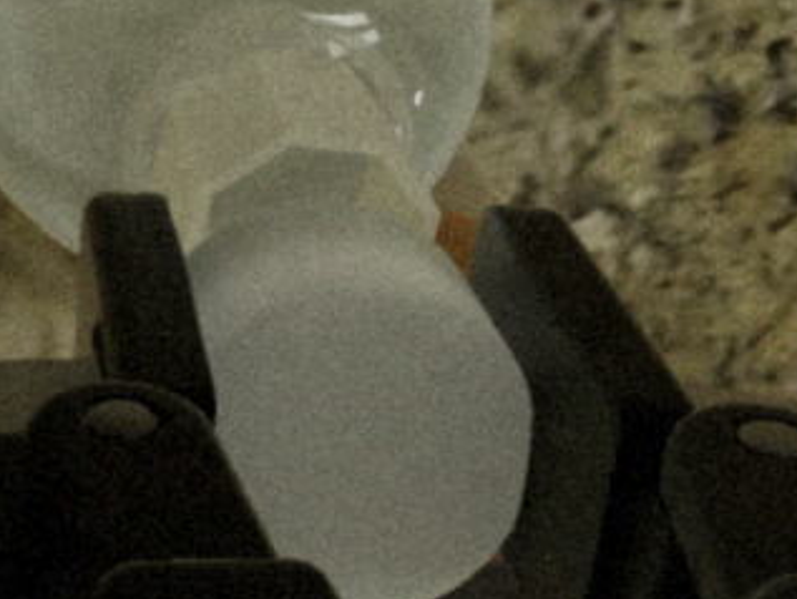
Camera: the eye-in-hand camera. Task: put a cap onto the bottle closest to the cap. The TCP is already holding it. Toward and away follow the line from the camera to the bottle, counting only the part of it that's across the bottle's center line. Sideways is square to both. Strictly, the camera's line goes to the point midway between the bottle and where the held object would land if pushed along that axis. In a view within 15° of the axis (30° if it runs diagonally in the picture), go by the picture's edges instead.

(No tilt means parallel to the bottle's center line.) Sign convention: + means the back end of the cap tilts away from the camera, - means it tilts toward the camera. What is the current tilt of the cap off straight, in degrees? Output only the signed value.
-12.1

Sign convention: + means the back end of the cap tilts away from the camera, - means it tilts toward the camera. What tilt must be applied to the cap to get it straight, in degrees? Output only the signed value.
+12.1

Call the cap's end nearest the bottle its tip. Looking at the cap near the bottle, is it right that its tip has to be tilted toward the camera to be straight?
Yes

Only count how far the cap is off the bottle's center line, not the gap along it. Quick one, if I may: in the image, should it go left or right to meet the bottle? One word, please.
right

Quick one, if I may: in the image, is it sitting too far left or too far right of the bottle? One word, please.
left

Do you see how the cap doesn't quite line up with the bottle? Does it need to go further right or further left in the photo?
It needs to go further right.

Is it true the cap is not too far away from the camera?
No

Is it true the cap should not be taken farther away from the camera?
Yes

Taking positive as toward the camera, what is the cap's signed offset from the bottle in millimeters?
-2.4 mm
